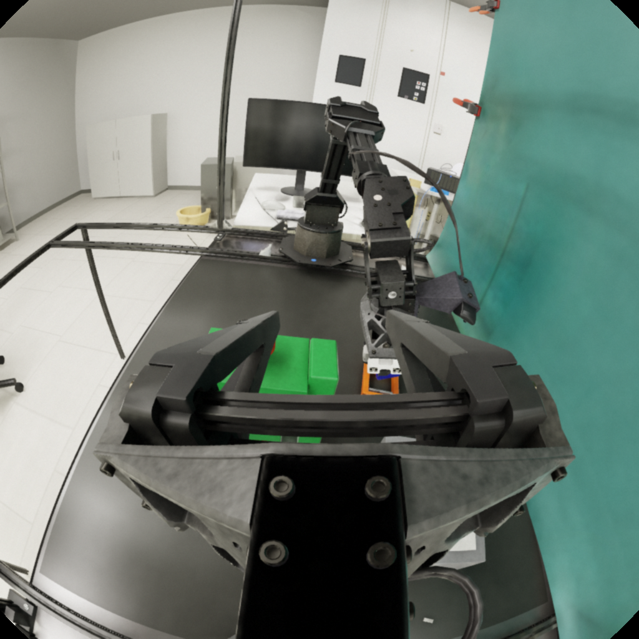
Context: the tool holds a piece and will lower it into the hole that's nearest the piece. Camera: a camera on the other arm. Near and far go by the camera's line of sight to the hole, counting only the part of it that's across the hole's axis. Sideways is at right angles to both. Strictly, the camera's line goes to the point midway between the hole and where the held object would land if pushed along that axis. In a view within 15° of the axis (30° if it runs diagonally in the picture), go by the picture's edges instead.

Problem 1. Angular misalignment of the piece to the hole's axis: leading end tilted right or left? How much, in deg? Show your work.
Leading end at (386,369)
10 mm back along its center line: (386,365)
If it were straight, that would be at (388,365)
The difference has a component of 1.8 px left
At about 0.6 px/mm, that's 1.8 / 0.6 = 3.0 mm
Its upper end leans asin(3.0 / 10) = 17° that way, so its leading end points right
Answer: right, 17°
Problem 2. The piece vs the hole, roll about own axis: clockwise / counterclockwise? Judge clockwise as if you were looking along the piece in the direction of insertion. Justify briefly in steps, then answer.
Across its leading end, its midline runs from (375,371) to (398,367)
Matched to the hole, that would run from (375,369) to (398,368)
So it's rolled about 10° counterclockwise
Answer: counterclockwise
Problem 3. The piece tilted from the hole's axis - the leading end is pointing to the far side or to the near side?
far side
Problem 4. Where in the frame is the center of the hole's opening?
(381,381)
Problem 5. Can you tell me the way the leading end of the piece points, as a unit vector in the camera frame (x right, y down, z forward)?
[0.24, 0.71, 0.66]
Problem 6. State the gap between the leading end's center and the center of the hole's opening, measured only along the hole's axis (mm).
31.1 mm
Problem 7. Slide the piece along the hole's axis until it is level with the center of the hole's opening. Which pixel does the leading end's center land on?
(381,381)
